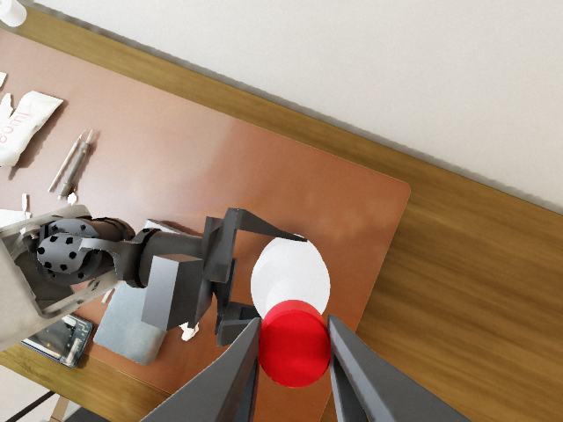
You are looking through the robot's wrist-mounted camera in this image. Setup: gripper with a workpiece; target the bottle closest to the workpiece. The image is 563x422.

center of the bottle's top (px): (289, 321)
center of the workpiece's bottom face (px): (293, 333)
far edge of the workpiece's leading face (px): (293, 368)
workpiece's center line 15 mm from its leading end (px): (294, 349)
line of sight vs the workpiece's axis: 22°
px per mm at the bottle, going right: 1.8
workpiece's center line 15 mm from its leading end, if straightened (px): (293, 349)
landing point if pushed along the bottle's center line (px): (293, 314)
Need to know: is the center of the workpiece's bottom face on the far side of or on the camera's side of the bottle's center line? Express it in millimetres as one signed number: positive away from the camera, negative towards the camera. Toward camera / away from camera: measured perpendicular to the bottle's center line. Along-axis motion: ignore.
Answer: -3.7
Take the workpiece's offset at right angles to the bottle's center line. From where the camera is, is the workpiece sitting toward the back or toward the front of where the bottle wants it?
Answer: front
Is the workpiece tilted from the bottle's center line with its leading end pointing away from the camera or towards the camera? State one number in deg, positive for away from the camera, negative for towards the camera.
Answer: 1
